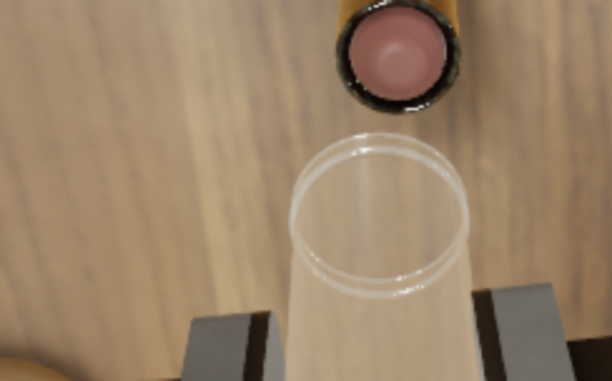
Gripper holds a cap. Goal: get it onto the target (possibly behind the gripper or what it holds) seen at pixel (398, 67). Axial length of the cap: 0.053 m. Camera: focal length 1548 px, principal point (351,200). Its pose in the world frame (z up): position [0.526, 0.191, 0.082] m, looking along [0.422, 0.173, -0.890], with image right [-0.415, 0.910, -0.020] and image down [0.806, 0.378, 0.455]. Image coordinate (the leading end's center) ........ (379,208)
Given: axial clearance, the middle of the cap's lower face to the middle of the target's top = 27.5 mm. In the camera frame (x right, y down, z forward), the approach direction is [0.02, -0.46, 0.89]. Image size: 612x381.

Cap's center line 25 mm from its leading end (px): (382,356)
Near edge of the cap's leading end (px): (378,131)
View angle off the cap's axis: 32°
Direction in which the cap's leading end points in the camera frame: [0.00, -0.52, 0.85]
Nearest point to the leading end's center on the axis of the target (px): (400,170)
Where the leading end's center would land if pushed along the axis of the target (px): (379,102)

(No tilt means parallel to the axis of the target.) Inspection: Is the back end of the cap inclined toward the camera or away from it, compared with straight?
The back end is inclined 5° away from the camera.

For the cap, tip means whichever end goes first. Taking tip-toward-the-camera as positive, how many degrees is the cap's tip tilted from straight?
5 degrees

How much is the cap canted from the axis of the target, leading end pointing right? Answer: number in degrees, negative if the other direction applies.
-1

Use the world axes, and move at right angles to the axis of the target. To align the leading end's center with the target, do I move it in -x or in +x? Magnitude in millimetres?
-x, 4.9 mm

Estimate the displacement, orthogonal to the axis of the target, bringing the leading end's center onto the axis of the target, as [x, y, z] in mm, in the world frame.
[-4.9, 0.1, 0.0]

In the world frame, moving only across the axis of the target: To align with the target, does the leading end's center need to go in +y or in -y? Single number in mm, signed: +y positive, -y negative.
0.1

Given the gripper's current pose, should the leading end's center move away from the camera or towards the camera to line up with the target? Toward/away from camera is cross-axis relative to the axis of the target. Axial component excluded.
Towards

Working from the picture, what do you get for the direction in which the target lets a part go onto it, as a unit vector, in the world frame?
[0.00, 0.00, -1.00]
